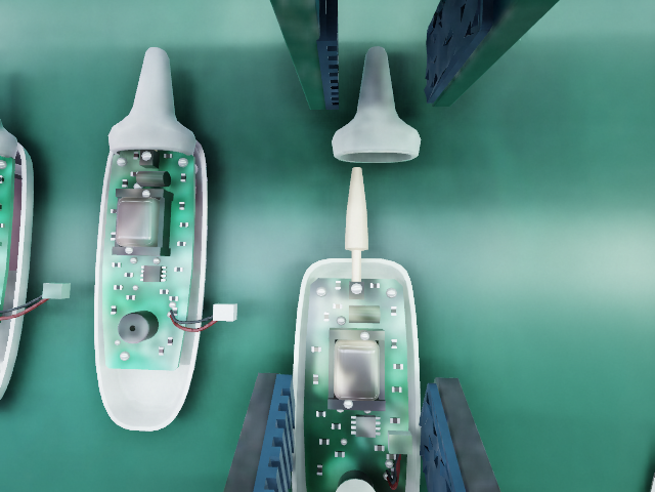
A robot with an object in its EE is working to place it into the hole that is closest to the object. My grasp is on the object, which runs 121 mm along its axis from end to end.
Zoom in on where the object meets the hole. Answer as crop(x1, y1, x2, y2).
crop(240, 100, 420, 280)
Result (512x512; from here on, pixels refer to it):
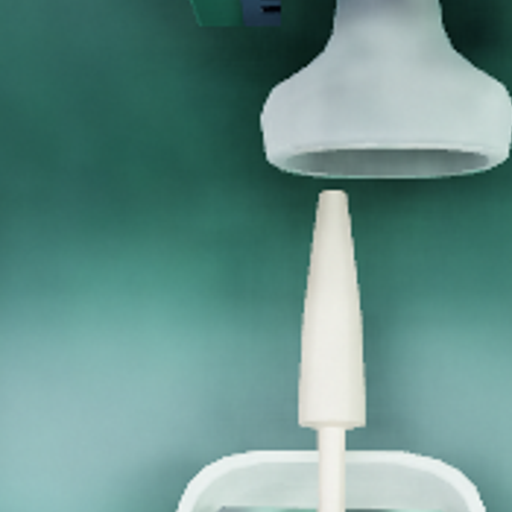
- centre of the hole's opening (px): (386, 161)
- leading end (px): (332, 194)
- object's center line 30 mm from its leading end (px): (331, 478)
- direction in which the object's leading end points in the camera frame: [0.02, -0.99, 0.15]
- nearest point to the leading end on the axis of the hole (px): (386, 201)
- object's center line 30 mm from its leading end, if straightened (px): (330, 478)
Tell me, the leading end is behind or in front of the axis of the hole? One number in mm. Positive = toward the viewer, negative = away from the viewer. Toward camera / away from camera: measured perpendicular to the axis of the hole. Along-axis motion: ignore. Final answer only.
2.8
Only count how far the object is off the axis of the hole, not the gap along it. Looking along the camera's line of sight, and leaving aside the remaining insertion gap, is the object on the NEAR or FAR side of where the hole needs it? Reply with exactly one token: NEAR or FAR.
NEAR
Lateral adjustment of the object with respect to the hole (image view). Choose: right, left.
Right
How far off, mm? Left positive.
5.7 mm
